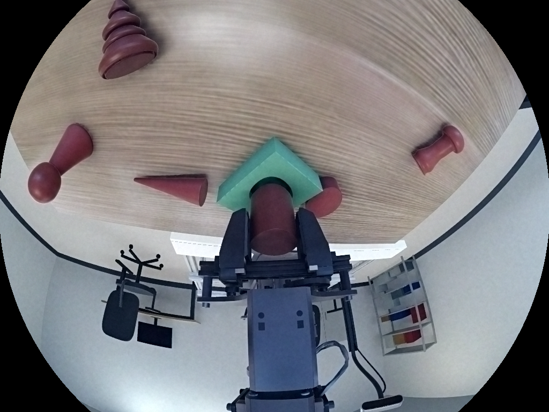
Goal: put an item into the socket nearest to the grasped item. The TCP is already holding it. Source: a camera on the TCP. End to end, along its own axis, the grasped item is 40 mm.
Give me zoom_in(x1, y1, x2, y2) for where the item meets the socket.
zoom_in(190, 140, 310, 260)
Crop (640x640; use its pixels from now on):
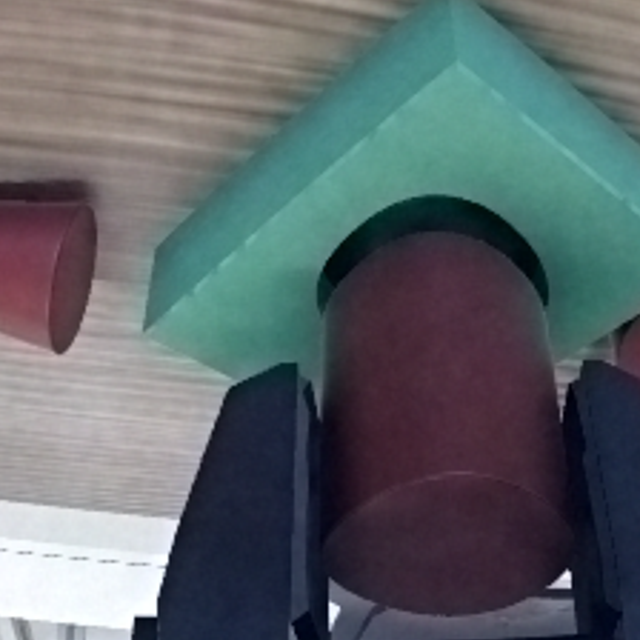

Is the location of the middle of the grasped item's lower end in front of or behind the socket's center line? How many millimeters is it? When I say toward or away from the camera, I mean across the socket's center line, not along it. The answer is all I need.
3 mm behind

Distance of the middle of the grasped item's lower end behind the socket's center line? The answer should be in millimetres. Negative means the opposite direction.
3

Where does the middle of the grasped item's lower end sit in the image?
(438,321)

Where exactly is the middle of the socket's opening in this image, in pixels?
(437,298)

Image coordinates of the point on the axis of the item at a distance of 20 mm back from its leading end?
(448,429)

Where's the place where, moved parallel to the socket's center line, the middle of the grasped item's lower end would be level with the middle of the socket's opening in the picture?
(438,311)

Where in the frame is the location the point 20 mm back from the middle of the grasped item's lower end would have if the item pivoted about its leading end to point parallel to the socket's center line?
(447,430)
